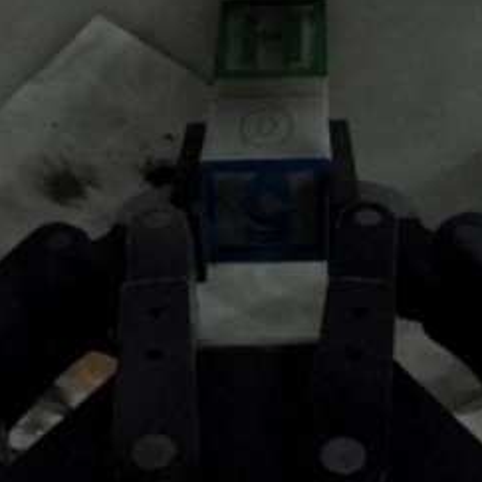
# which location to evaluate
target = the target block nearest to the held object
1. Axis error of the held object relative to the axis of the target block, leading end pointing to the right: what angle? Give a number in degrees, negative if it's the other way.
-1
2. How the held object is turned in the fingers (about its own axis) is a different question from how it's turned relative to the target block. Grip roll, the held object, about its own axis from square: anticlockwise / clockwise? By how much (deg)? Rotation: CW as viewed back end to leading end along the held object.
0 degrees
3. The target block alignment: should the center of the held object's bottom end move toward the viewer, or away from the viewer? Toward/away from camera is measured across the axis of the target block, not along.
Toward
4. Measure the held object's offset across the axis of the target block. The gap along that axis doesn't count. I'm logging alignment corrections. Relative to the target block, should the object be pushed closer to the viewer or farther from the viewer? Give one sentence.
It should be pushed closer to the viewer.
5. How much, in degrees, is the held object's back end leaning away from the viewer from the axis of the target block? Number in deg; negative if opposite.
-22
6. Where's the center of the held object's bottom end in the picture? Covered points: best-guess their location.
(270, 148)
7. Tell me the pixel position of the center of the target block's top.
(273, 116)
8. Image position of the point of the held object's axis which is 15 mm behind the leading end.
(268, 180)
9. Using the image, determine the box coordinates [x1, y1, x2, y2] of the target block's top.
[211, 78, 328, 150]
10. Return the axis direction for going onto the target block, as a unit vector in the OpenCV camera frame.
[0.08, -0.81, 0.59]
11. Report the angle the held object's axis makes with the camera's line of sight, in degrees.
32
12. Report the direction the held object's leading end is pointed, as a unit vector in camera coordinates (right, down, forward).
[0.08, -0.53, 0.85]
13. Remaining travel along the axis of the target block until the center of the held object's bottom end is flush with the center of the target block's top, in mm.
8 mm
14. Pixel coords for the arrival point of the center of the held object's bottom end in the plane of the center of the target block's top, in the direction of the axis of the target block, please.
(271, 124)
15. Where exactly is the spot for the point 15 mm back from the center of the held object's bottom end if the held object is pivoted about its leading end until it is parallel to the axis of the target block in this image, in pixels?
(267, 196)
